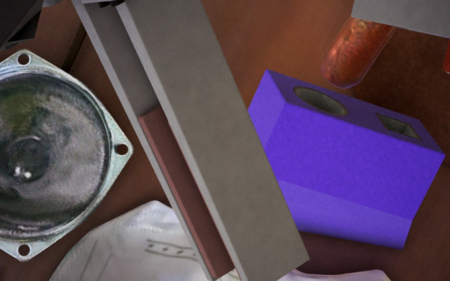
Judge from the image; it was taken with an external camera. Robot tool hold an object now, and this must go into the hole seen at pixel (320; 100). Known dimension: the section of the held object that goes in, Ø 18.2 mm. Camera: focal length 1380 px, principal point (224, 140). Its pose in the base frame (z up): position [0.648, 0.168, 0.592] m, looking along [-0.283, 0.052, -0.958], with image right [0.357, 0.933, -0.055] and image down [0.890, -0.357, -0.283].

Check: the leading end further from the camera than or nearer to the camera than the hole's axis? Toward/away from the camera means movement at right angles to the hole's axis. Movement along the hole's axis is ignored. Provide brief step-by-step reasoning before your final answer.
Leading end at (333, 79), hole at (320, 100)
Gap along the axis ≈ 15.6 mm
Pushed straight in, it lands at (317, 113)
Its miss has a component of 13.0 px nearer to the camera
Scale that way ≈ 0.69 px/mm
Offset = 13.0 / 0.69 = 18.8 mm
Answer: Nearer
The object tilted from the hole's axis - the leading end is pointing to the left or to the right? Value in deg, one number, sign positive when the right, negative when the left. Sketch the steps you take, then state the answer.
Leading end at (333, 79)
20 mm back along its center line: (360, 40)
If it were straight, that would be at (354, 35)
The difference has a component of 7.9 px to the right
At about 2.56 px/mm, that's 7.9 / 2.56 = 3.1 mm
Its rear end leans asin(3.1 / 20) = 9° that way, so its leading end points to the left
Answer: -9
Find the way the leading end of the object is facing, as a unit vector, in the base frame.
[0.36, -0.70, -0.61]
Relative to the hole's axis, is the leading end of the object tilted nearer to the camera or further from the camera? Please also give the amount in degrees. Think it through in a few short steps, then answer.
If it were straight, the object would be seen about 75° from end-on
It's seen about 68° from end-on
Its rear end leans 75 - 68 = 7° nearer to the camera, so its leading end points further from the camera
Answer: 7° further
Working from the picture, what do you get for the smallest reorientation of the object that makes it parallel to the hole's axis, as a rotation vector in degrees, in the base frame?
[-1, -8, 8]
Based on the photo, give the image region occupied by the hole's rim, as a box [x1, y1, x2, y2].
[297, 88, 344, 113]
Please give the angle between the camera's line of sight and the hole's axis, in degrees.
74
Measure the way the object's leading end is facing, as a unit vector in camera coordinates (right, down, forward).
[-0.49, 0.74, 0.45]
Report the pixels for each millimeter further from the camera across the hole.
0.7
